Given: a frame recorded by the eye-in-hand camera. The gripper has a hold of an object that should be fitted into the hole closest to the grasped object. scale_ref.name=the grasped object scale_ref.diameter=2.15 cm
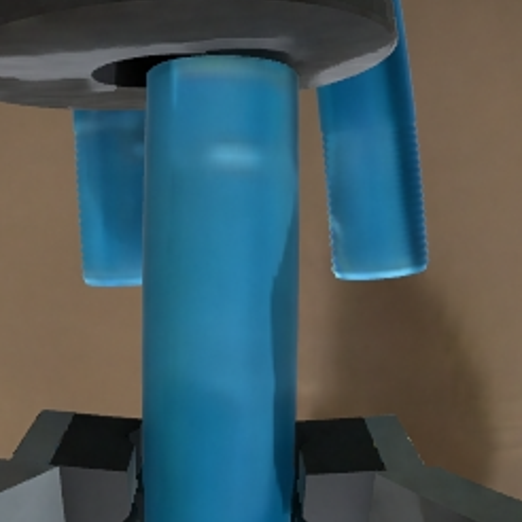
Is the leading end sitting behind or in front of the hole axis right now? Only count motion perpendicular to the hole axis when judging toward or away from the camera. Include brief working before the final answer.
Leading end at [222, 74], hole at [167, 72]
Gap along the axis ≈ 1.4 mm
Pushed straight in, it lands at [222, 64]
Its miss has a component of 4.4 px toward the viewer
Scale that way ≈ 1.51 px/mm
Offset = 4.4 / 1.51 = 2.9 mm
Final answer: In front
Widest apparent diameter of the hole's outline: 152 px
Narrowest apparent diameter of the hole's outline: 33 px
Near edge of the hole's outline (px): [162, 54]
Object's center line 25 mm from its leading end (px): [221, 251]
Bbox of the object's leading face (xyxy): [147, 54, 298, 89]
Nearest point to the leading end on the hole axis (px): [167, 82]
